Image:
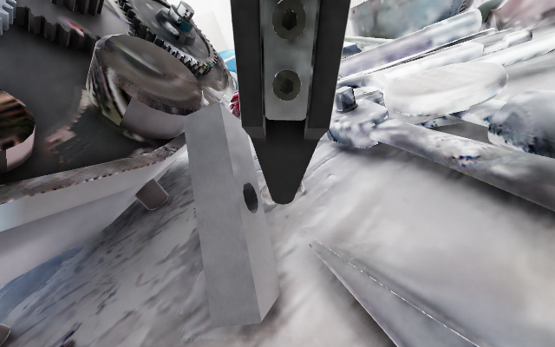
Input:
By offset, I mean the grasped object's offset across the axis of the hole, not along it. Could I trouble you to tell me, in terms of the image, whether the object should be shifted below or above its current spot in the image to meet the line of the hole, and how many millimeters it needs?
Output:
Above, 1 mm

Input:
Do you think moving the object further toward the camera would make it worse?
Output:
Yes

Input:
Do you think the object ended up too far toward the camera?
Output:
Yes

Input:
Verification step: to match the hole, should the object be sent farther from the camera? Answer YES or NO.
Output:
YES
